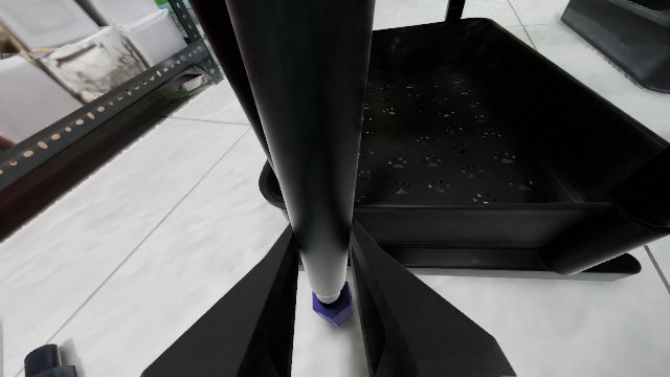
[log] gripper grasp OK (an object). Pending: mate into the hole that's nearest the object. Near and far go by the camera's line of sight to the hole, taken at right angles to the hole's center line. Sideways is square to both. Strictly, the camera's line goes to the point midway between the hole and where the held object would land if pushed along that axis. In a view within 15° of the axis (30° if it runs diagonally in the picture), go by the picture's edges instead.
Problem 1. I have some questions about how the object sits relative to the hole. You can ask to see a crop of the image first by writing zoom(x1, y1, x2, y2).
zoom(280, 240, 390, 350)
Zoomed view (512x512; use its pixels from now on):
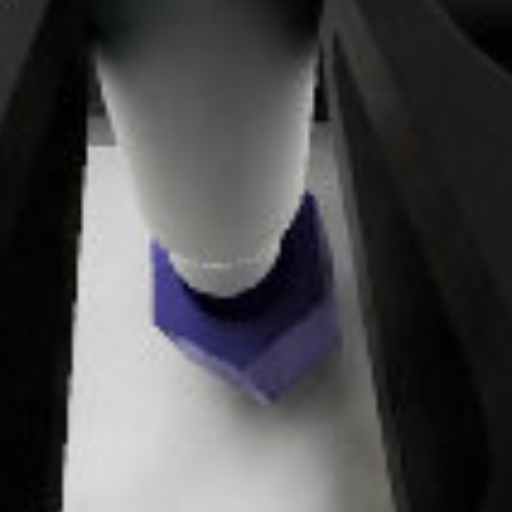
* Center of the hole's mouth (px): (234, 256)
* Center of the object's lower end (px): (223, 233)
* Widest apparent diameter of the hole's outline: 128 px
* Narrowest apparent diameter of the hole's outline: 114 px
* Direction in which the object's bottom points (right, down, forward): [0.00, 0.65, 0.76]
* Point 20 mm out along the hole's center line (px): (218, 227)
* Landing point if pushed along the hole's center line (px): (236, 256)
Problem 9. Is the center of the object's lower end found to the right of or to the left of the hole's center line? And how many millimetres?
Right, 0.3 mm
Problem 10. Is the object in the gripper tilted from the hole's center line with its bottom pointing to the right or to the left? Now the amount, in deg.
Left, 7 degrees
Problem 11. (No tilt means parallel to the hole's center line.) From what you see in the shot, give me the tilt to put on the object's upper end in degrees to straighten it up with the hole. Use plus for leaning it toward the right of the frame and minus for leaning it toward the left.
-7°
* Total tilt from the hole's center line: 8 degrees
